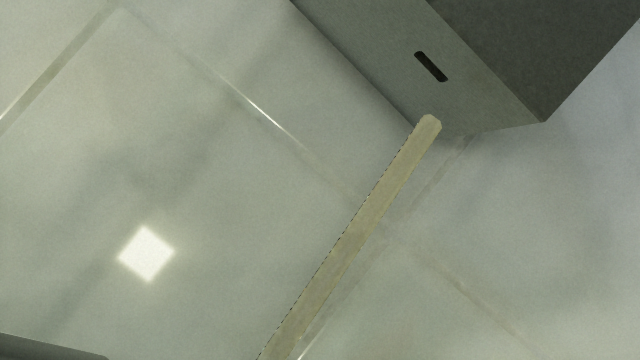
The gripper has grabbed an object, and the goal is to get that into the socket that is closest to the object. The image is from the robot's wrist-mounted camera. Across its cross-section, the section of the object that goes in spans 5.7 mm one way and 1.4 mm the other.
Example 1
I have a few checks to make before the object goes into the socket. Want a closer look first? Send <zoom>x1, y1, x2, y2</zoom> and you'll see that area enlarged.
<zoom>300, 0, 550, 250</zoom>
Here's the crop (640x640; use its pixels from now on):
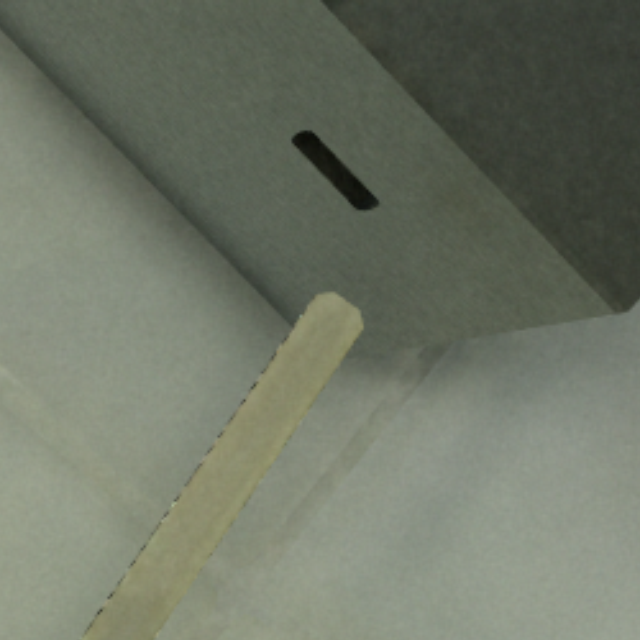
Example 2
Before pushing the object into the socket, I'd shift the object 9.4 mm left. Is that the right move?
Not yet. Tilt the object's rear end 8 deg left, pivoting on its leading end. Turn it 8 deg clockwise, as seen from its rear end. Then make that move, and push it straight in.
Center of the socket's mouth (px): [334, 171]
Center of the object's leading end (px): [345, 302]
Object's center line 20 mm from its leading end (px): [228, 473]
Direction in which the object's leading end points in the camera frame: [0.57, -0.81, 0.14]
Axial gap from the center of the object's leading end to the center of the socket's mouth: 9.1 mm
